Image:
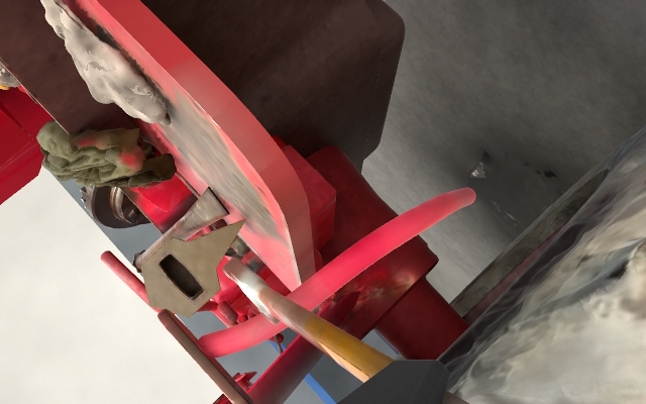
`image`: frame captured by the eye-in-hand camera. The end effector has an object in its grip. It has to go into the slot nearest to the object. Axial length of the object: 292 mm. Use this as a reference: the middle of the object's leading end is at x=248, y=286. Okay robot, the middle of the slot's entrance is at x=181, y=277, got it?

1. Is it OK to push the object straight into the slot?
No. Swing the object's back end 5° left and 3° up in the image, pivoting on its leading end. Shift the object 27.6 mm left and 8.2 mm down in the image. Then push it straight in.

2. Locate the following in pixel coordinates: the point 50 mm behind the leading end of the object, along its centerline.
x=274, y=303

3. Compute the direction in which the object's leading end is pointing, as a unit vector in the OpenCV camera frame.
[-0.32, 0.00, 0.95]

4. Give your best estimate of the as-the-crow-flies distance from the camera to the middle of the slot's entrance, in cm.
51.2 cm

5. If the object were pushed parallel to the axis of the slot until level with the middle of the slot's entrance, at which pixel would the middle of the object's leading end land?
x=216, y=266
